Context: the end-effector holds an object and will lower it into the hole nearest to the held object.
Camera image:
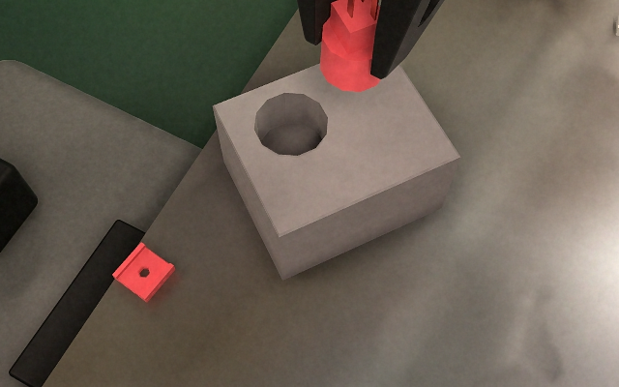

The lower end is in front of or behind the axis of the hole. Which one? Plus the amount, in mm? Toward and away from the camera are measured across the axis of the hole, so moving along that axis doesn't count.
0.7 mm in front

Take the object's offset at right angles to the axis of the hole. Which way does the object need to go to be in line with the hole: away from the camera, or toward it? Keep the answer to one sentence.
It needs to go away from the camera.

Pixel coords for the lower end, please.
(352, 66)

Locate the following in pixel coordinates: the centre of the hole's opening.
(291, 123)

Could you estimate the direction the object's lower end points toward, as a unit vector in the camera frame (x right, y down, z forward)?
[-0.02, 0.45, 0.90]

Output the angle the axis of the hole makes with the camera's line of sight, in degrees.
32
